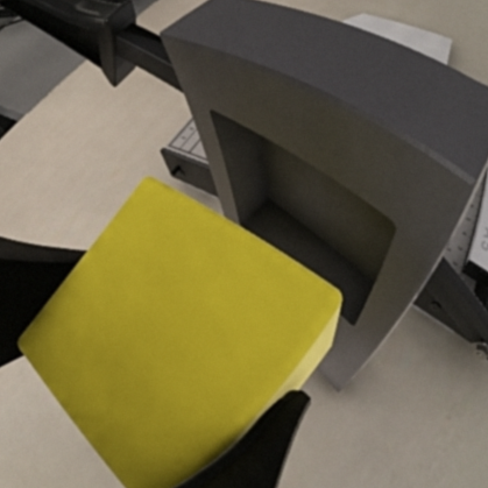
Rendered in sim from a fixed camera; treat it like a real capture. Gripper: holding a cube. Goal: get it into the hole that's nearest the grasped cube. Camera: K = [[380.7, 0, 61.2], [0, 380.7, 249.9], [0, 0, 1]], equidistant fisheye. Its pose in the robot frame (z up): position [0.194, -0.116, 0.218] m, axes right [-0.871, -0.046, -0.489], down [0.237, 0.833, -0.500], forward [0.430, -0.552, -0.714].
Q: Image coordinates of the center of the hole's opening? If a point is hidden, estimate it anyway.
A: [295, 225]
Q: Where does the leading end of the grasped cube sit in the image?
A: [256, 265]
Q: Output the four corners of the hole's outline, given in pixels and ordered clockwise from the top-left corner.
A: [208, 107], [397, 225], [353, 327], [239, 226]
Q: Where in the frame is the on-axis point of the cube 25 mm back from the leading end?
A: [205, 333]
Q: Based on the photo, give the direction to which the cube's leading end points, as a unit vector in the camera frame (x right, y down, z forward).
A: [0.61, -0.79, -0.10]
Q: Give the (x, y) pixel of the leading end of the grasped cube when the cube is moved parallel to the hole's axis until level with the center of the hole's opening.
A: [295, 226]
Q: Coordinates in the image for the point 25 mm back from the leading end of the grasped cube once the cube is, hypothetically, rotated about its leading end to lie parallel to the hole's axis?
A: [193, 322]
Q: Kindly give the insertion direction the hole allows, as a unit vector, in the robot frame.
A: [-0.85, -0.53, 0.00]
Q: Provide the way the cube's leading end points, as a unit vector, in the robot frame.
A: [-0.76, -0.63, 0.17]
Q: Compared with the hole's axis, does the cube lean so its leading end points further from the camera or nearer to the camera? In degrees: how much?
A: 6° nearer
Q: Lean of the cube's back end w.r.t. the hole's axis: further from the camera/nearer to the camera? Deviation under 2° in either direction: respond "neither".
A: Further
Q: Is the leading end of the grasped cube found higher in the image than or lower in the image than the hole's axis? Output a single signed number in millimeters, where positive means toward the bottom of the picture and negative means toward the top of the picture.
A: 0.4
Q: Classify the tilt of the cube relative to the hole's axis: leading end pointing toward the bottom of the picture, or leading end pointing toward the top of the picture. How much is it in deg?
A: 11° up
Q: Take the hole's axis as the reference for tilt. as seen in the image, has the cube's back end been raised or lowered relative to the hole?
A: it's been lowered.
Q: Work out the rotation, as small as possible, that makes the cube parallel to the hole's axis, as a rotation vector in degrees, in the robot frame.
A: [5, -8, -8]
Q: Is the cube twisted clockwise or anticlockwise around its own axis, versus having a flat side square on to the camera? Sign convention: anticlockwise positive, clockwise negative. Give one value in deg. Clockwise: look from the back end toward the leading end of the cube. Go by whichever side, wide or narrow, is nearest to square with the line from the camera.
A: 19
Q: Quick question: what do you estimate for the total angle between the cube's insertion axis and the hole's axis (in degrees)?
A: 13
